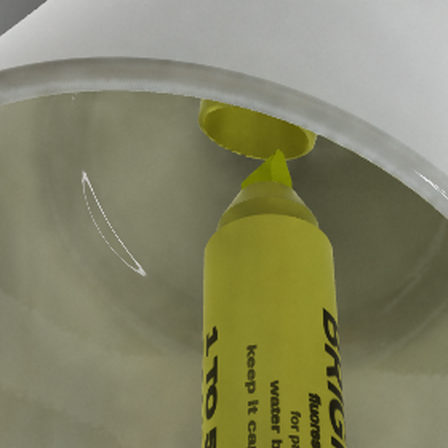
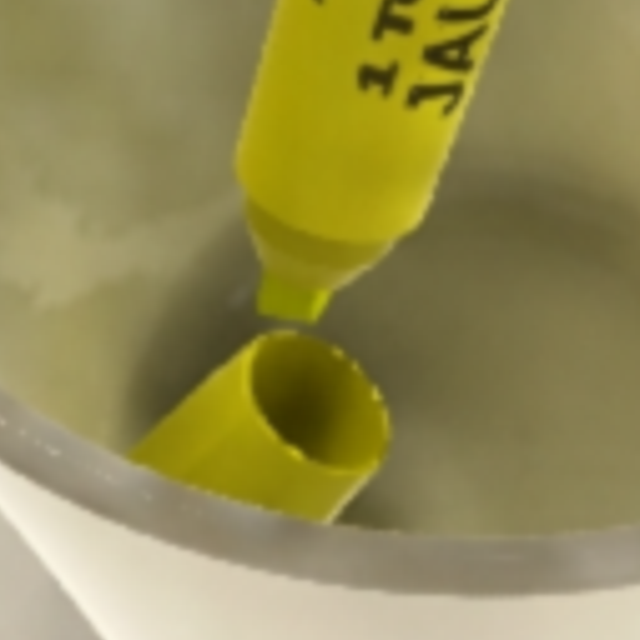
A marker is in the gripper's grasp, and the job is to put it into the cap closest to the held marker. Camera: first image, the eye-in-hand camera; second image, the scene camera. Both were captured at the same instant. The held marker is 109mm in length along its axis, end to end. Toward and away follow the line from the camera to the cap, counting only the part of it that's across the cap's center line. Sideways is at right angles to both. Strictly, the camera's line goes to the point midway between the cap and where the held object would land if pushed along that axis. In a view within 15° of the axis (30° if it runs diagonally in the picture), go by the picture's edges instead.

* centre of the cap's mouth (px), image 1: (255, 133)
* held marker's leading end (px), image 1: (269, 157)
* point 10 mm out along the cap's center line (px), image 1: (241, 200)
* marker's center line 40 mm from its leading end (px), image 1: (276, 418)
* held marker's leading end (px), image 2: (279, 321)
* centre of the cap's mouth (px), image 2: (318, 401)
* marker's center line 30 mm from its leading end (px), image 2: (372, 35)
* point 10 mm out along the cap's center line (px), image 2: (383, 338)
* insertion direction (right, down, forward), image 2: [-0.65, 0.60, 0.46]
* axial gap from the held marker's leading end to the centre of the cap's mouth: 6.9 mm
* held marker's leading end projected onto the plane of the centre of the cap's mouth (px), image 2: (236, 366)
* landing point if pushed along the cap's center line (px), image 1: (279, 110)
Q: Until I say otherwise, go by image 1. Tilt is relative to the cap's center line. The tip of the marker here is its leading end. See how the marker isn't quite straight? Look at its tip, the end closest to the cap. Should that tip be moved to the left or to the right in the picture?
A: Right
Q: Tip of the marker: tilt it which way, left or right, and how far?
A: 10° to the right
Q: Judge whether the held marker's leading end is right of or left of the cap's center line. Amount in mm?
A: right, 2.4 mm
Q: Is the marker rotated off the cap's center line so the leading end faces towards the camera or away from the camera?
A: away
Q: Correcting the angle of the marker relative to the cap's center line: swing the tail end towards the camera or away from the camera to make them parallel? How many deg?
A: away, 18°
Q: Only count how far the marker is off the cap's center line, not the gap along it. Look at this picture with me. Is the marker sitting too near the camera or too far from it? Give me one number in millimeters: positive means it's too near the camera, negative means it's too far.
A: +8.3 mm
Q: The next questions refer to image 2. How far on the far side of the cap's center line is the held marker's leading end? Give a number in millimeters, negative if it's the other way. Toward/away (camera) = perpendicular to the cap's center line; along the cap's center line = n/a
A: -4.4
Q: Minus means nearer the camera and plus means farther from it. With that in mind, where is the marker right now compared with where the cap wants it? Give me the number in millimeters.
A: -4.4 mm
